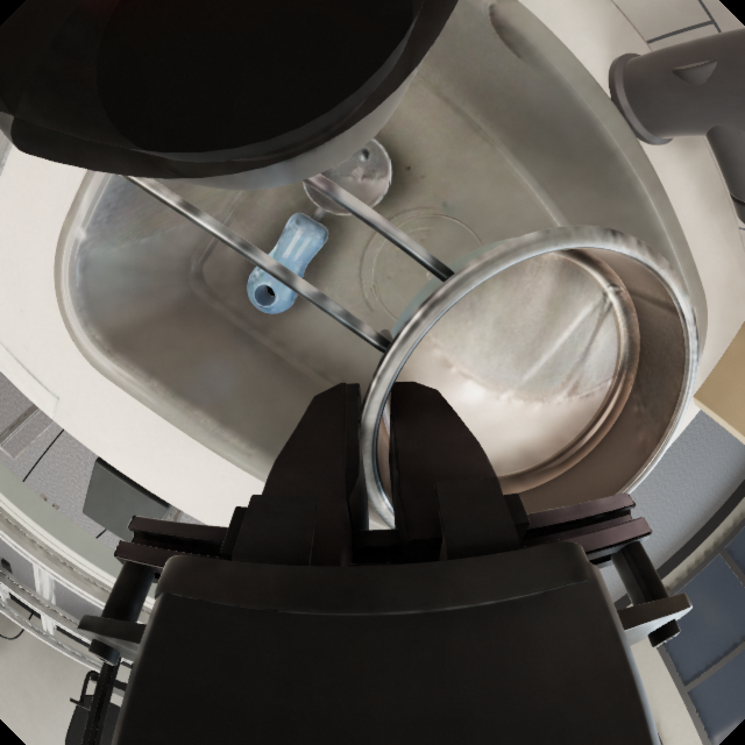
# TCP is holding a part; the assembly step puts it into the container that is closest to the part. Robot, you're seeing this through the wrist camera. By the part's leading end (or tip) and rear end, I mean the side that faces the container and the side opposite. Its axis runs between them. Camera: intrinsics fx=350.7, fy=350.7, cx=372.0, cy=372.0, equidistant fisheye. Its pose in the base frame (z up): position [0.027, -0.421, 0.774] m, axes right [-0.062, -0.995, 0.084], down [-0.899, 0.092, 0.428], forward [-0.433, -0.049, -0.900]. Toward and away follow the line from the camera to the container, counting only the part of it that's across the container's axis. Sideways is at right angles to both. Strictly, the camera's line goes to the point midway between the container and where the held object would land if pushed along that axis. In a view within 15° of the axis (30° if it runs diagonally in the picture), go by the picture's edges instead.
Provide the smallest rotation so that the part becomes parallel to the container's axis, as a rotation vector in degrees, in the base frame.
[2, 2, 0]
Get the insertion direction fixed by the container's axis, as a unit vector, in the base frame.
[0.00, 0.00, -1.00]
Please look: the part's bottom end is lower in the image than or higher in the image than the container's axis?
Lower
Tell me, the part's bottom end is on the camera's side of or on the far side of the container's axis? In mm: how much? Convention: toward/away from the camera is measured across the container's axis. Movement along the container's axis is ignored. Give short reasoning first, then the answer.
Leading end at [518, 382], container at [467, 312]
Gap along the axis ≈ 7.8 mm
Pushed straight in, it lands at [508, 371]
Its miss has a component of 70.1 px away from the camera
Scale that way ≈ 2.76 px/mm
Offset = 70.1 / 2.76 = 25.4 mm
So: 25.4 mm to the far side
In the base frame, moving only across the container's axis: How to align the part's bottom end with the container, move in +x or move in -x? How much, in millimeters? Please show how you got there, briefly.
Move down in the image ≈ -4.7 mm, along [-0.73, 0.68, 0.00]
Move away from the camera ≈ -25.4 mm, along [-0.68, -0.73, 0.00]
x: -4.7 × -0.73 + -25.4 × -0.68 = 20.7 mm
So: 20.7 mm +x
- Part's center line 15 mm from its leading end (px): [539, 409]
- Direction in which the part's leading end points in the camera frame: [-0.05, -0.46, 0.89]
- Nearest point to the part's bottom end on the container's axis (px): [477, 320]
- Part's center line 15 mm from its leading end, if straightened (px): [541, 407]
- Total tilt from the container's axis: 3°
